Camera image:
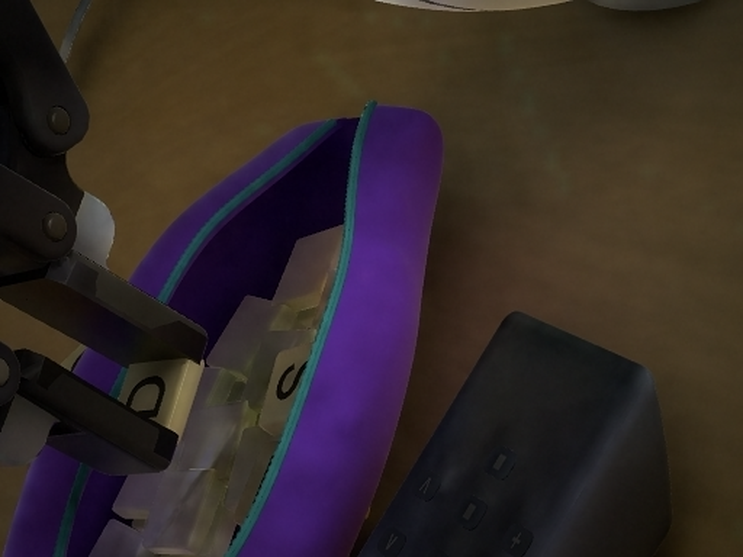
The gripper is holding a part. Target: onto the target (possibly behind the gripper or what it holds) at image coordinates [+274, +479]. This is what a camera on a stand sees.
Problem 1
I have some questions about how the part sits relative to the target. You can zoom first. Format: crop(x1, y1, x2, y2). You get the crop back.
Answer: crop(80, 267, 370, 557)
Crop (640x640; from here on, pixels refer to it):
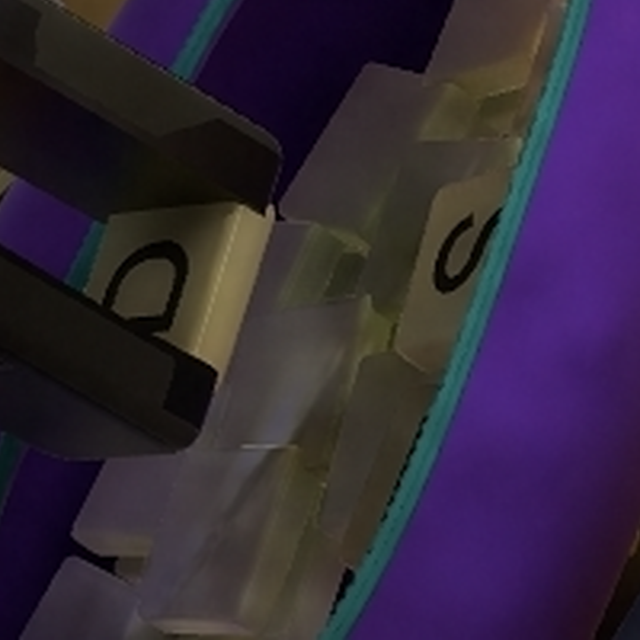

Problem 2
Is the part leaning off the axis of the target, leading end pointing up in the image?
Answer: yes

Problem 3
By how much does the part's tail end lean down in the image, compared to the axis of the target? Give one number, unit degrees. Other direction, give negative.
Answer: +4

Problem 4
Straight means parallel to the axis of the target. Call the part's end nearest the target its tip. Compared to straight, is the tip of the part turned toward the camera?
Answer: No

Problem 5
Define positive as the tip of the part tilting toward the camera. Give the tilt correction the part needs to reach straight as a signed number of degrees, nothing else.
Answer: 4

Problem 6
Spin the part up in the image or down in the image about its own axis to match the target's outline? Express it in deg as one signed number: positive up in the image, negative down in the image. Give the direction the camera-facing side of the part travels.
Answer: -2

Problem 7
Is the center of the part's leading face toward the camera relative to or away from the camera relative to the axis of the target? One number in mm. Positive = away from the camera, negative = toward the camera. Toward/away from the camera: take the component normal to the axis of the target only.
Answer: +1.5

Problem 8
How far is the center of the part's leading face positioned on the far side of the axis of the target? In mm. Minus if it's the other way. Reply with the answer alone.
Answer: +1.5

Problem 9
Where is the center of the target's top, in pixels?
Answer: (429, 468)

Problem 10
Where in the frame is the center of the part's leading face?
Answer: (183, 309)

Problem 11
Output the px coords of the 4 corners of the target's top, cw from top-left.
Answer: (401, 380), (532, 373), (458, 561), (327, 561)

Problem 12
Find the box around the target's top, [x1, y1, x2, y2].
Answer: [327, 373, 532, 561]

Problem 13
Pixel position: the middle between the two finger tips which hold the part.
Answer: (174, 308)

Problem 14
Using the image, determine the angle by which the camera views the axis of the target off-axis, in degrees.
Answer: 56°

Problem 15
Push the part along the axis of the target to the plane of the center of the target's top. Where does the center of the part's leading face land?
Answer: (418, 468)
